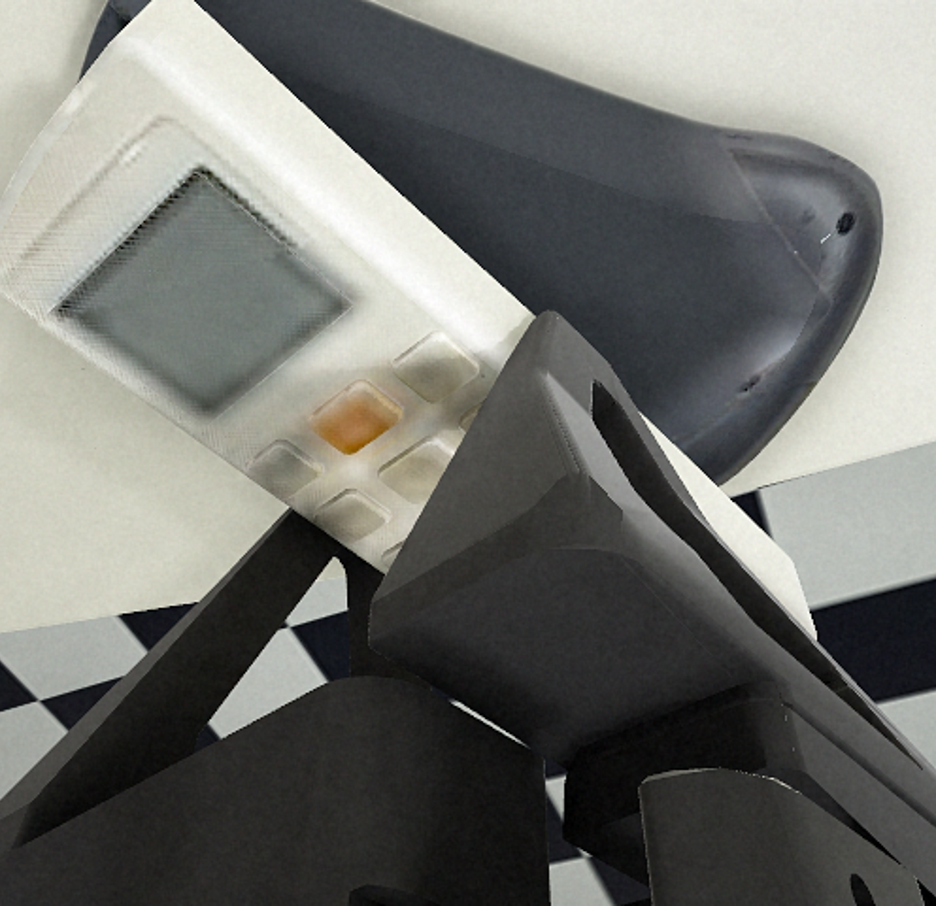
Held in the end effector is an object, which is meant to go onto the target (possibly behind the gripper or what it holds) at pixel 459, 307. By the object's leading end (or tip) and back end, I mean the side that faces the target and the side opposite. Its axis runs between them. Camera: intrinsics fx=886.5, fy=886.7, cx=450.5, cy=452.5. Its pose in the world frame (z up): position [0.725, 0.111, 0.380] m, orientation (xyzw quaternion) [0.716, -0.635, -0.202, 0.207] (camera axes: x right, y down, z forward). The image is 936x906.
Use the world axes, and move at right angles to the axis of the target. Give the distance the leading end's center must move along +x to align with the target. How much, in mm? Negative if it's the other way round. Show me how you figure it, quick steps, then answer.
Move right ≈ 0.1 mm, along [0.08, -1.00, 0.00]
Move to the far side ≈ -11.6 mm, along [-1.00, -0.08, 0.00]
x: 0.1 × 0.08 + -11.6 × -1.0 = 11.6 mm
Answer: 11.6

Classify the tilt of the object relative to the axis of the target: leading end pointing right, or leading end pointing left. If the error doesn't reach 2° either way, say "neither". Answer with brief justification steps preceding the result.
Leading end at (454, 409)
10 mm back along its center line: (451, 449)
If it were straight, that would be at (452, 441)
The difference has a component of 0.4 px left
At about 6.4 px/mm, that's 0.4 / 6.4 = 0.1 mm
Its back end leans asin(0.1 / 10) = 1° that way, so its leading end points right
Answer: neither

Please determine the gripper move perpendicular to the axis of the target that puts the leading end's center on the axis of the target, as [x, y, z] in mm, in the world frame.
[11.6, 0.8, 0.0]

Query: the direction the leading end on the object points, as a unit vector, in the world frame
[0.14, 0.00, -0.99]

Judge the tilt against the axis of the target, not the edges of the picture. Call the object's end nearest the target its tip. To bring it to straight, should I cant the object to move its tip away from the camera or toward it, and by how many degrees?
Tip away from the camera, 8°

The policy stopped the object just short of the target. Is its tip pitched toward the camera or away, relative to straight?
Its tip is pitched toward the camera.

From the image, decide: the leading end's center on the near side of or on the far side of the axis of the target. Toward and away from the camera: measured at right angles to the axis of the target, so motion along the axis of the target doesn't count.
Far side

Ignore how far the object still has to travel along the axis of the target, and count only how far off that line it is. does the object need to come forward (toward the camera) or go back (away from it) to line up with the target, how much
forward, 11.6 mm
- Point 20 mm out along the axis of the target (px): (456, 361)
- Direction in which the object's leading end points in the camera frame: [0.04, -0.67, 0.75]
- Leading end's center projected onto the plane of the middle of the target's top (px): (456, 367)
